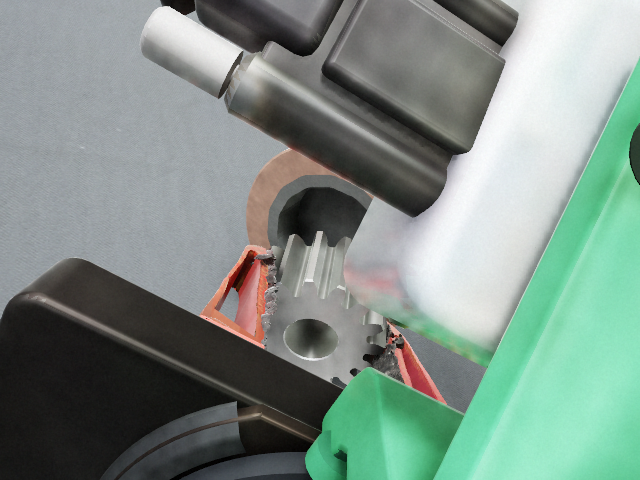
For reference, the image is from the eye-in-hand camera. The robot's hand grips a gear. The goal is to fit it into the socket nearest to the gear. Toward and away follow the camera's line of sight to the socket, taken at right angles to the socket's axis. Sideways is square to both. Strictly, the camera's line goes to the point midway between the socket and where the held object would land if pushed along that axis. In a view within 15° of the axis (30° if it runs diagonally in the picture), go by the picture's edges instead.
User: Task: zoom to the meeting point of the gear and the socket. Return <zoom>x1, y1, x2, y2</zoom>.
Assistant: <zoom>220, 130, 470, 380</zoom>
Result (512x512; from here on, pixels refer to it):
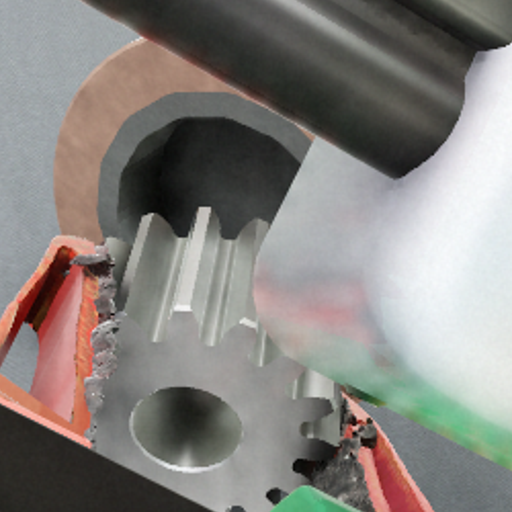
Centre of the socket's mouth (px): (224, 238)
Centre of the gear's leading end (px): (207, 319)
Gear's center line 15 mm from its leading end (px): (195, 382)
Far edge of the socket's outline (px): (155, 301)
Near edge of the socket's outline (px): (303, 164)
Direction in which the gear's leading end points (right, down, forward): [0.12, -0.53, 0.84]
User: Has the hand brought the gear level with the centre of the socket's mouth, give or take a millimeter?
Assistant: No
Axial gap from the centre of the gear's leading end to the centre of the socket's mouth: 20.2 mm
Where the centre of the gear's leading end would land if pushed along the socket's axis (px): (264, 265)
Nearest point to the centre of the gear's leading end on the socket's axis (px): (164, 289)
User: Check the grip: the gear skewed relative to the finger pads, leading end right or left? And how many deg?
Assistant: 0°
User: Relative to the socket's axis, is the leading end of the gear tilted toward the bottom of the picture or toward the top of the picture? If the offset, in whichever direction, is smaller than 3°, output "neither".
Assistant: Up
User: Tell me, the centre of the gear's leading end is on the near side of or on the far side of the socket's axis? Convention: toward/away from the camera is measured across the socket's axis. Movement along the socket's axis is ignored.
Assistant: Near side
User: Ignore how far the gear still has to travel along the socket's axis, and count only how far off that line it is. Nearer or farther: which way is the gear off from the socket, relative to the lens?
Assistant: Nearer
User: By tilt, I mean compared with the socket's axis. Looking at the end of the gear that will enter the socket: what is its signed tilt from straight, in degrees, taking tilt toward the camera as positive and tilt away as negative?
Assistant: -11°
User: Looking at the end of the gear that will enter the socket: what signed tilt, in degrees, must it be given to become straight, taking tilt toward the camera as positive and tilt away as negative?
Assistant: 11°
